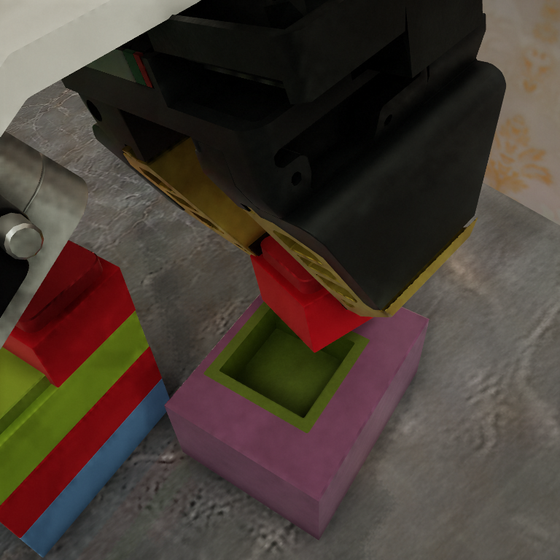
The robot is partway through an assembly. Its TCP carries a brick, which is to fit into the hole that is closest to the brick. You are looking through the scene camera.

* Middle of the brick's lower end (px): (327, 301)
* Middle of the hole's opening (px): (287, 356)
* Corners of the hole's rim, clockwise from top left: (274, 303), (355, 342), (303, 418), (218, 370)
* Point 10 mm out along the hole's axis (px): (286, 338)
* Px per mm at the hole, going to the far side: 2.6
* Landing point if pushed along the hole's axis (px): (327, 326)
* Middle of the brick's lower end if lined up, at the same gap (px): (286, 332)
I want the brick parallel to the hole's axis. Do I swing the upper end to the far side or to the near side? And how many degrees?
8° to the near side
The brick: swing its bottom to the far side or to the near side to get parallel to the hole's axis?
Far side
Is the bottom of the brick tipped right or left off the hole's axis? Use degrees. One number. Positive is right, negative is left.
+8
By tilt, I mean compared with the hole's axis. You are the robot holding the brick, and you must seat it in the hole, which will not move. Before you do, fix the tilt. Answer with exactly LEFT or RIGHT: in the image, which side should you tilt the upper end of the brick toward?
RIGHT
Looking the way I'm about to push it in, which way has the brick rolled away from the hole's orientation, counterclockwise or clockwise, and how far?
Clockwise, 24°.
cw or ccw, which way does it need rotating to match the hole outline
ccw
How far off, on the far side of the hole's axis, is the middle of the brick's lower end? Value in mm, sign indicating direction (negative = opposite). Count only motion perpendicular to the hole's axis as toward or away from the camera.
+11.9
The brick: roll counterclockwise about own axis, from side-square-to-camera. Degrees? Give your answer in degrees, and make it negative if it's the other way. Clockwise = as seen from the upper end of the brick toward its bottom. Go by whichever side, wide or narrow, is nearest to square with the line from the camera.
+28
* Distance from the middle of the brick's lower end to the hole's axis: 17.8 mm
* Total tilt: 12°
